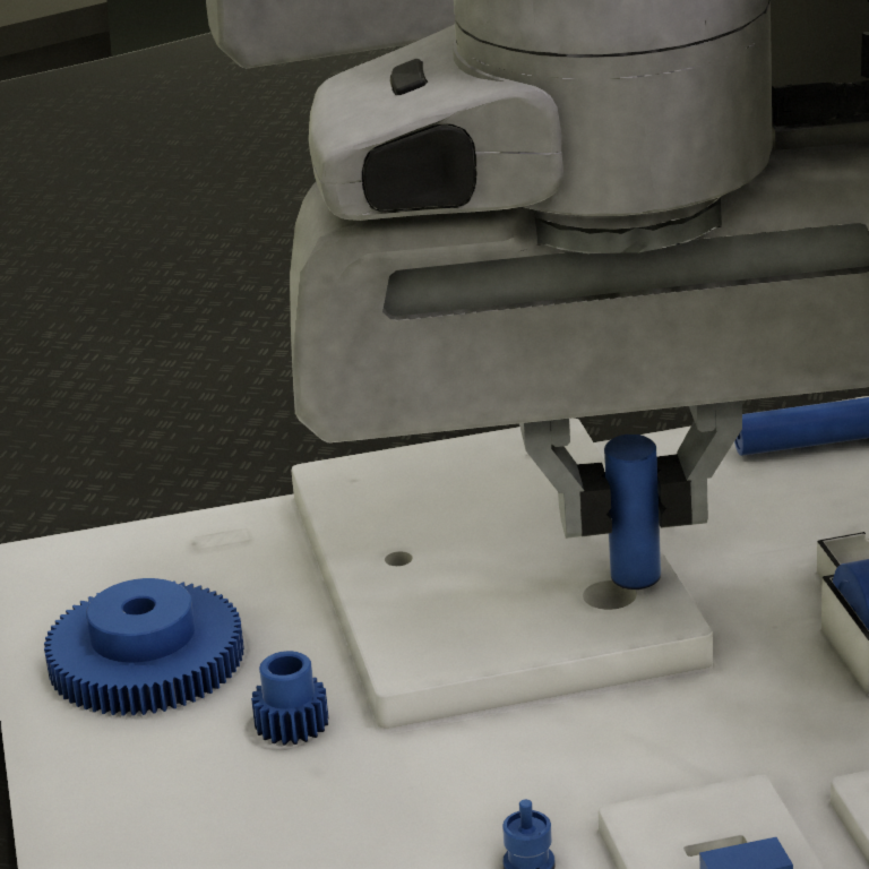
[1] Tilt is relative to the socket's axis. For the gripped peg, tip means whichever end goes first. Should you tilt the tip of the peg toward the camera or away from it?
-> toward
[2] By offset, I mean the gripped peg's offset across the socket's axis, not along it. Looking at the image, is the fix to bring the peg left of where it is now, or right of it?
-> The fix is to bring it left.
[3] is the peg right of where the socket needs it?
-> yes
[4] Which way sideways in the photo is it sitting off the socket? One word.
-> right
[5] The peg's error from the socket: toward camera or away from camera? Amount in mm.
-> Away from camera, 8.2 mm.
